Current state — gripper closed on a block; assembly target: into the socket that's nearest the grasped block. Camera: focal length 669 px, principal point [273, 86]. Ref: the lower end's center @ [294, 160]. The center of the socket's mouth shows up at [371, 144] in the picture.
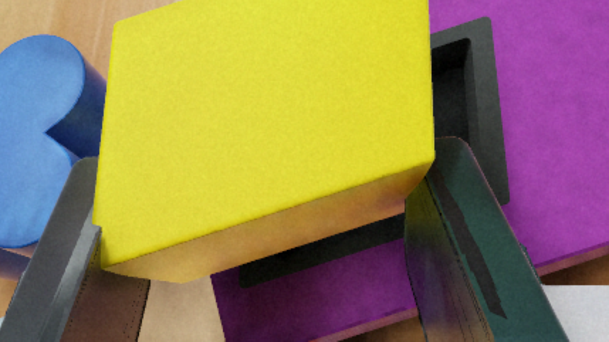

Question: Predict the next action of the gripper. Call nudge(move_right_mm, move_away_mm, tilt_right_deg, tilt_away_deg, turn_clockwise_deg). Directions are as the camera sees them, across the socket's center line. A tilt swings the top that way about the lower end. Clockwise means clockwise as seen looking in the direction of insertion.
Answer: nudge(13.8, 2.9, -1, 7, 0)
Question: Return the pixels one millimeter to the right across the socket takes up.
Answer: 5.5
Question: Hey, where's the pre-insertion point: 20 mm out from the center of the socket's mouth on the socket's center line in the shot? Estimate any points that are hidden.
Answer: [369, 102]
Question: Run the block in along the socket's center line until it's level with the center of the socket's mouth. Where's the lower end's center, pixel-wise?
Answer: [300, 174]
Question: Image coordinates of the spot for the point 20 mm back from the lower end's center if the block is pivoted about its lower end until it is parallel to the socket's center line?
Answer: [277, 117]
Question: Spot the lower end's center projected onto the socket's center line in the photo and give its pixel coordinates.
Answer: [370, 128]
